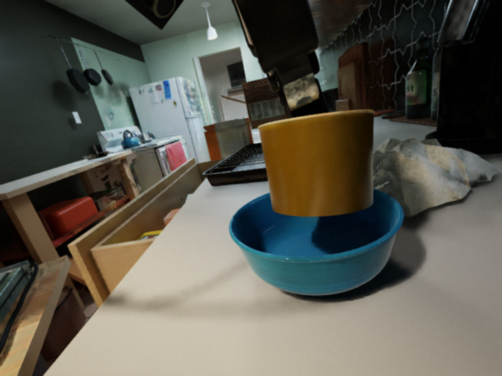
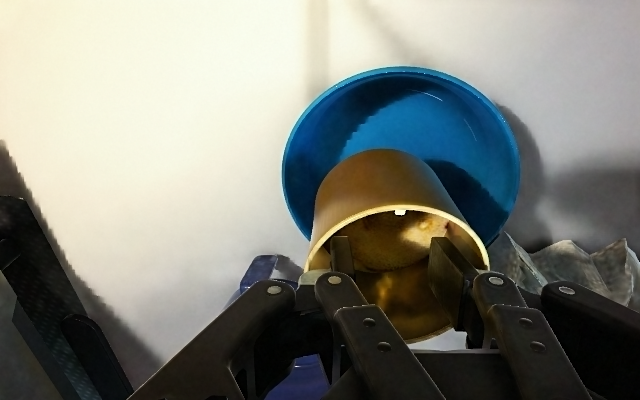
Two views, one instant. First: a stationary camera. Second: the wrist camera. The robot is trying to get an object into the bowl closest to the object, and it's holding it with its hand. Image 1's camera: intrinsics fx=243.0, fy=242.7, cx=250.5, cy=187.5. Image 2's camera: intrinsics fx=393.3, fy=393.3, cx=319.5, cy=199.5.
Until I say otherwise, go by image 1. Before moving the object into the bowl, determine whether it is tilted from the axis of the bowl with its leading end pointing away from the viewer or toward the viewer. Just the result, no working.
toward

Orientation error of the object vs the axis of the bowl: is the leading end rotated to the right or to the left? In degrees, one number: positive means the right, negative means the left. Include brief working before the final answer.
Leading end at (319, 203)
50 mm back along its center line: (314, 129)
If it were straight, that would be at (311, 130)
The difference has a component of 3.8 px to the right
At about 1.64 px/mm, that's 3.8 / 1.64 = 2.3 mm
Its rear end leans asin(2.3 / 50) = 3° that way, so its leading end points to the left
So: -3

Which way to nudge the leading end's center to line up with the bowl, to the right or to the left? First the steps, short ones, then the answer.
Leading end at (319, 203), bowl at (308, 209)
Gap along the axis ≈ 6.9 mm
Pushed straight in, it lands at (320, 212)
Its miss has a component of 12.4 px to the right
Scale that way ≈ 1.45 px/mm
Offset = 12.4 / 1.45 = 8.6 mm
So: left

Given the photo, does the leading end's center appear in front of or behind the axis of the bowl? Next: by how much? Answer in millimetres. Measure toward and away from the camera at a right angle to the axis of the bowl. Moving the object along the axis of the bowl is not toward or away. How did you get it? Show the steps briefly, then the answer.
Image 1: leading end at (319, 203), bowl at (308, 209)
Image 2: leading end at (378, 207), bowl at (394, 187)
Let g be the gap along the axis, d the offset away from image 1's camera, and s the offset to the right in image 1
s ≈ 8.5 mm
In image 1 it looks 3.3 mm out along the axis: 0.91 g + 0.42 d - 0.01 s = 3.3
In image 2 it looks -7.7 mm across the axis (right is positive): 1.0 d - 0.09 s = -7.7
Solving: g = 6.9 mm, d = -6.9 mm
So: in front, 6.9 mm
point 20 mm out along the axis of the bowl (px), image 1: (304, 184)
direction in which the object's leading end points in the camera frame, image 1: [0.12, 0.98, 0.17]
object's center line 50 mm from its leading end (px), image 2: (392, 276)
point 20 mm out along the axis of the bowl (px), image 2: (394, 207)
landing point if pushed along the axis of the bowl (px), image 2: (379, 201)
